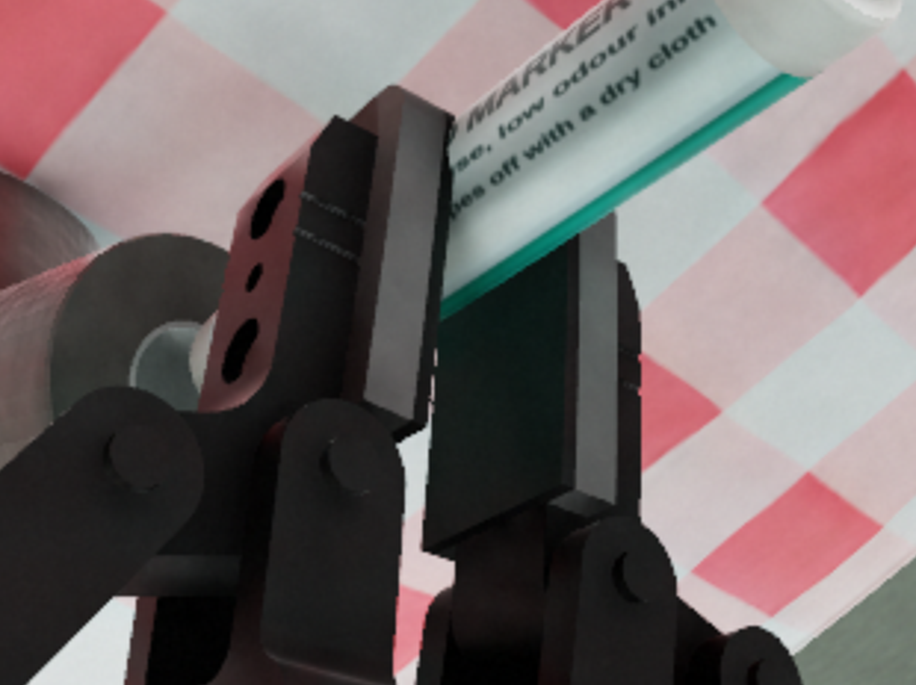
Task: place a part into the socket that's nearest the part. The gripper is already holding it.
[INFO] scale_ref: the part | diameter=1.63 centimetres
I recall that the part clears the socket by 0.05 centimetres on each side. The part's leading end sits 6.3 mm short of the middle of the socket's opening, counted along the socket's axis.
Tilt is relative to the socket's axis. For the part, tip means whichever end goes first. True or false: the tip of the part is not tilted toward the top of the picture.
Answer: True

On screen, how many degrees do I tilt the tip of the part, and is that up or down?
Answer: 12°, up

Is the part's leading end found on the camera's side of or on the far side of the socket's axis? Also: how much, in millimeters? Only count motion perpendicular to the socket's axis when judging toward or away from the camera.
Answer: far side, 4 mm

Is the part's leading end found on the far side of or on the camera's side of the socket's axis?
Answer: far side

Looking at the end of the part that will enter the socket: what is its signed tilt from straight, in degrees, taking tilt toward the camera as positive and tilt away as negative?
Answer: -5°

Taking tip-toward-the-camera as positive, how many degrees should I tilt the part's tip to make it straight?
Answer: 5 degrees
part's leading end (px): (239, 373)
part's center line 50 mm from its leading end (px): (478, 202)
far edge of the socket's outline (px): (240, 380)
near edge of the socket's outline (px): (137, 406)
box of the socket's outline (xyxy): [134, 327, 242, 459]
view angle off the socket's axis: 37°
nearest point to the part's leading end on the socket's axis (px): (219, 386)
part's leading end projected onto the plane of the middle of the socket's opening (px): (210, 380)
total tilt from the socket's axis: 13°
